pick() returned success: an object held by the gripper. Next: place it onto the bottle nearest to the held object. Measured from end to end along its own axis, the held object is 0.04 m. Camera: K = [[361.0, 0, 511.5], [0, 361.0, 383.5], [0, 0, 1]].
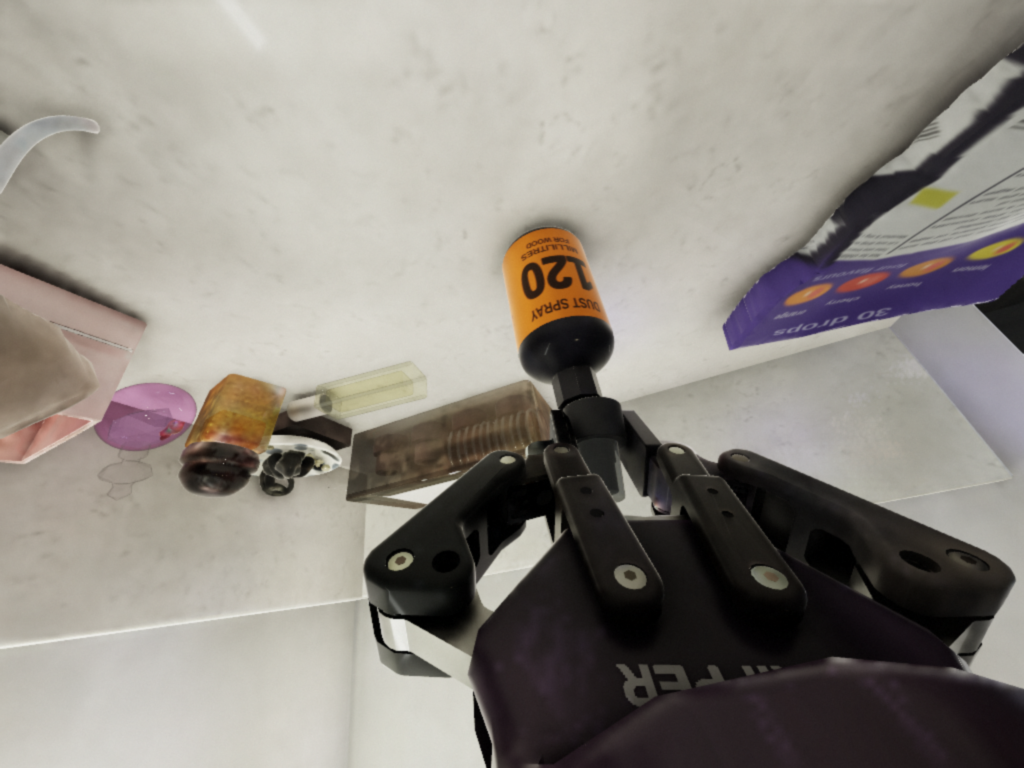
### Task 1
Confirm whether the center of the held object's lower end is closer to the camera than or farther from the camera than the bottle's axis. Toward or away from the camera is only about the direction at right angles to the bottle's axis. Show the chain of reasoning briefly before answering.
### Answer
Leading end at (591, 409), bottle at (580, 404)
Gap along the axis ≈ 3.0 mm
Pushed straight on, it lands at (589, 403)
Its miss has a component of 1.6 px farther from the camera
Scale that way ≈ 0.88 px/mm
Offset = 1.6 / 0.88 = 1.8 mm
So: Farther
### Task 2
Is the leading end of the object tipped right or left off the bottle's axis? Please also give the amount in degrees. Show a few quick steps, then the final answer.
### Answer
Leading end at (591, 409)
30 mm back along its center line: (600, 475)
If it were straight, that would be at (609, 474)
The difference has a component of 8.9 px left
At about 2.48 px/mm, that's 8.9 / 2.48 = 3.6 mm
Its tail end leans asin(3.6 / 30) = 7° that way, so its leading end points right
So: 7 degrees right
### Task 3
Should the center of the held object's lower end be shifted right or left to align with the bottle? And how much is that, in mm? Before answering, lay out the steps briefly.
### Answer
Leading end at (591, 409), bottle at (580, 404)
Gap along the axis ≈ 3.0 mm
Pushed straight on, it lands at (589, 403)
Its miss has a component of 9.1 px right
Scale that way ≈ 2.24 px/mm
Offset = 9.1 / 2.24 = 4.1 mm
So: 4.1 mm left
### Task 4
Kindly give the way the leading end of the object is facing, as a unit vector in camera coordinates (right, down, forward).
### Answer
[-0.02, -0.87, 0.50]
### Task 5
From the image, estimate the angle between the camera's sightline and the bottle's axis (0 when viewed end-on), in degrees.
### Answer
67
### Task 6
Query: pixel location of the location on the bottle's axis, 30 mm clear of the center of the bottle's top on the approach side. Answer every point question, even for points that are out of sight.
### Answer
(597, 468)
